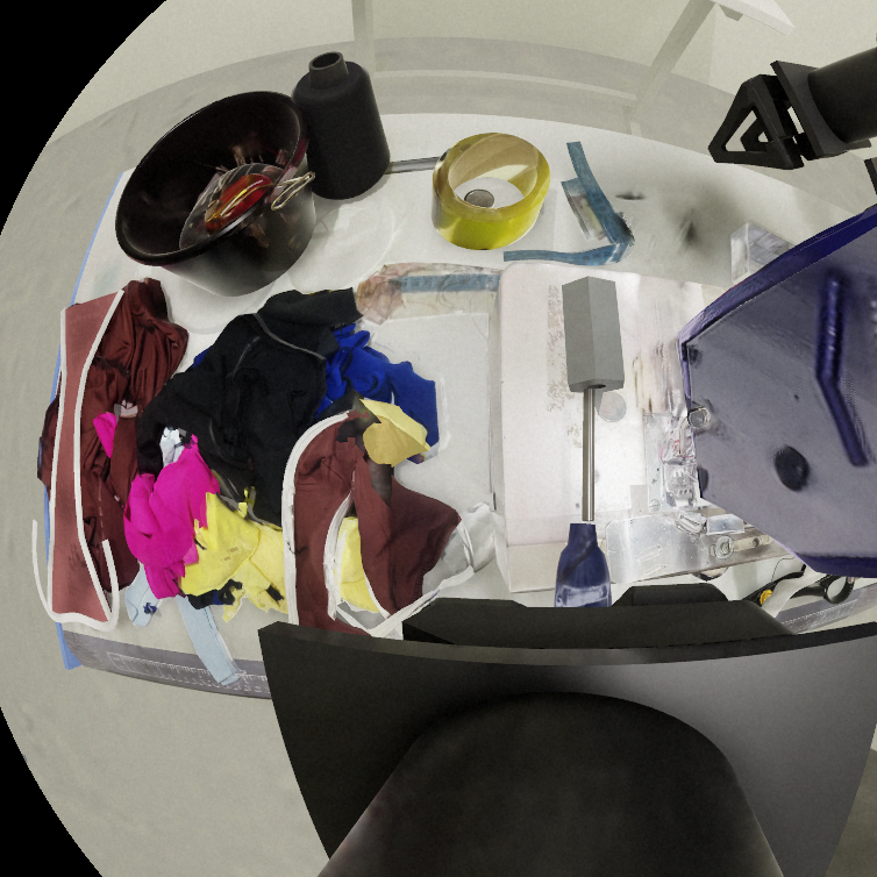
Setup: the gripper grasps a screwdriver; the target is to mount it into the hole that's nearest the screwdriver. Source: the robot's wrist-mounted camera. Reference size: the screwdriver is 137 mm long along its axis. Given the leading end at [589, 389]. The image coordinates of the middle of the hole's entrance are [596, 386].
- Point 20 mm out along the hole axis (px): [600, 436]
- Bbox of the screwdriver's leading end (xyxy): [583, 387, 595, 391]
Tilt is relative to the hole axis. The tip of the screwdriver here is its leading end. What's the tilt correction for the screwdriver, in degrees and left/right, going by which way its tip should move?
4° left
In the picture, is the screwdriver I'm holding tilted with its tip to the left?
No
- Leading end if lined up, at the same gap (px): [596, 387]
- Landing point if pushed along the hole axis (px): [589, 388]
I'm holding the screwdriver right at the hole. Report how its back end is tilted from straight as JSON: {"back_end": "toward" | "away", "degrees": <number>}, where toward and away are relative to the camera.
{"back_end": "toward", "degrees": 6}
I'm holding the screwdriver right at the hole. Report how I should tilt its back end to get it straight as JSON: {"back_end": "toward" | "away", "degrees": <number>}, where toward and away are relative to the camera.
{"back_end": "away", "degrees": 6}
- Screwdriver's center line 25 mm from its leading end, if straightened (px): [593, 451]
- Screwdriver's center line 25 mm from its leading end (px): [589, 451]
